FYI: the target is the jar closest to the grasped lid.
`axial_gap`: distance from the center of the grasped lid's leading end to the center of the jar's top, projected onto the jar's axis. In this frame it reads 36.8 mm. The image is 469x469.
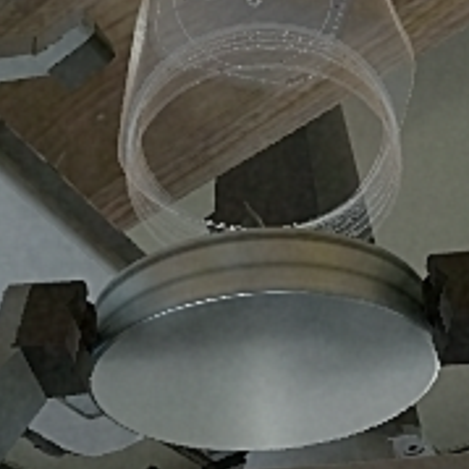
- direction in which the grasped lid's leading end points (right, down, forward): [-0.07, -0.75, 0.66]
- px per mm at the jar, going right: 3.6
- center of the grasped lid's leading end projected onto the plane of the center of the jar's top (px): [258, 229]
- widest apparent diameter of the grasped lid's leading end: 341 px
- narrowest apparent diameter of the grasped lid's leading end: 175 px

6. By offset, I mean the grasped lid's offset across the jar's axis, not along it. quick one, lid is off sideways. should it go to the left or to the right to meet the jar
to the right

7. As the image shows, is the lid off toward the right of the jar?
No
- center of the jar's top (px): [266, 186]
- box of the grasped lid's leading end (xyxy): [89, 225, 430, 401]
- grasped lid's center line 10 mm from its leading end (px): [265, 367]
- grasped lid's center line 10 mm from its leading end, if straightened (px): [264, 364]

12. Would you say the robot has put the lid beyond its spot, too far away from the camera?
Yes

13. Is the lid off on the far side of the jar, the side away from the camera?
Yes
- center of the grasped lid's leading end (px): [263, 330]

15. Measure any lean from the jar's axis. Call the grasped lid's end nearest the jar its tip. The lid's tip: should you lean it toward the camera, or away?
away

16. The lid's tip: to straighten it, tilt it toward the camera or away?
Away, by 8.0°.
